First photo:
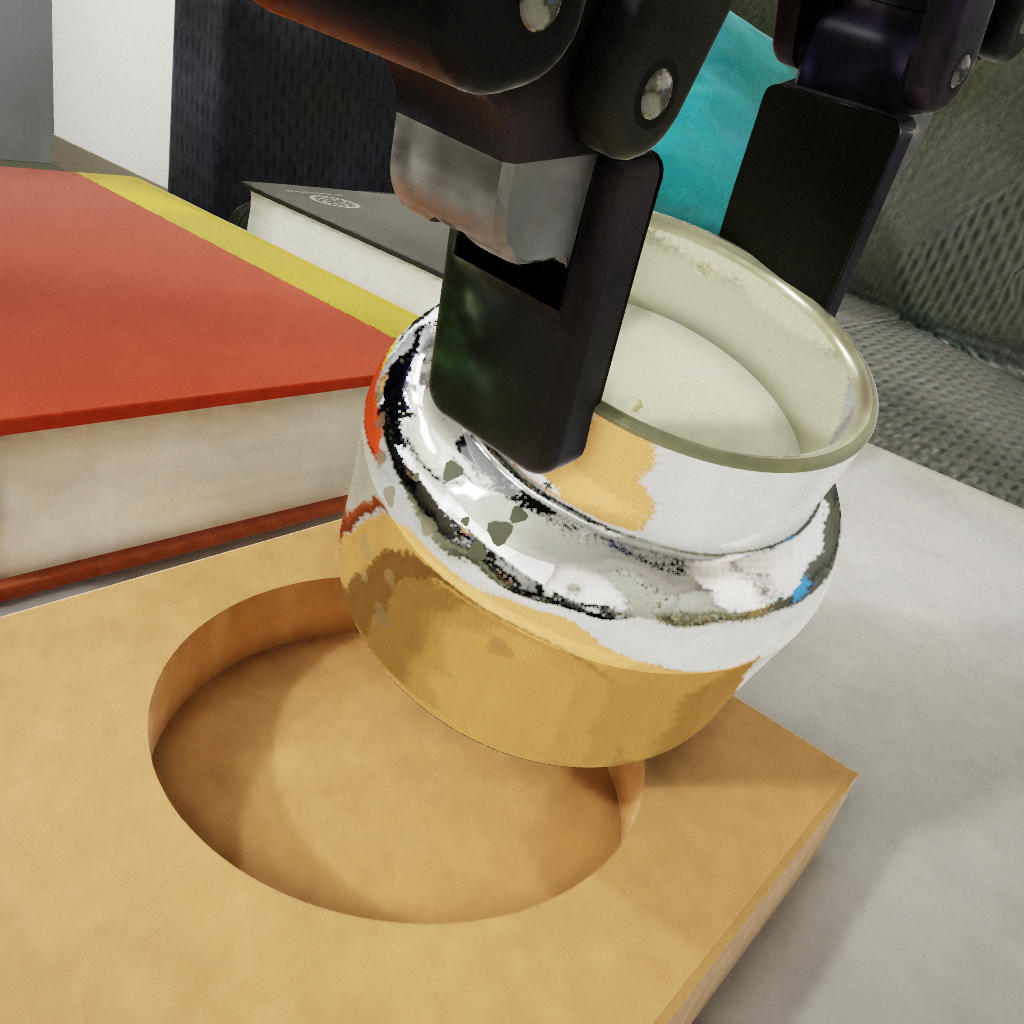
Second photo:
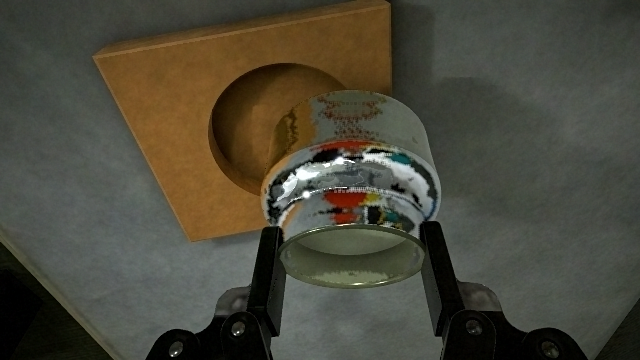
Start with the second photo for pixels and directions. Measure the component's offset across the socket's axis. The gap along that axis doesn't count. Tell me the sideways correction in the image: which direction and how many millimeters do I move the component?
Left, 29.8 mm
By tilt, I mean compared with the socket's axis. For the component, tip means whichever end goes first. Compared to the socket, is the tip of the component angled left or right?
Right.
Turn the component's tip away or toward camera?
away
